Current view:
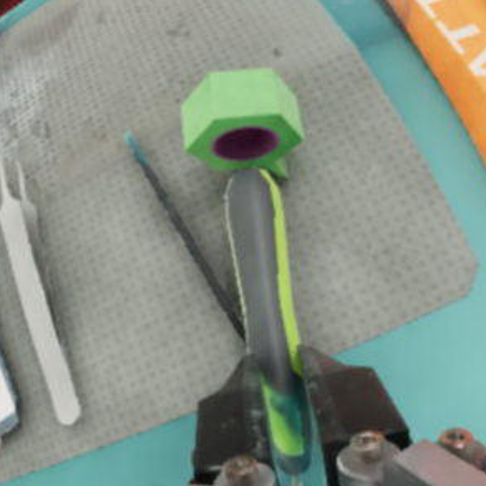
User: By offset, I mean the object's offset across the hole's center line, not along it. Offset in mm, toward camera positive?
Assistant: -3.5 mm
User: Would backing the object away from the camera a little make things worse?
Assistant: Yes
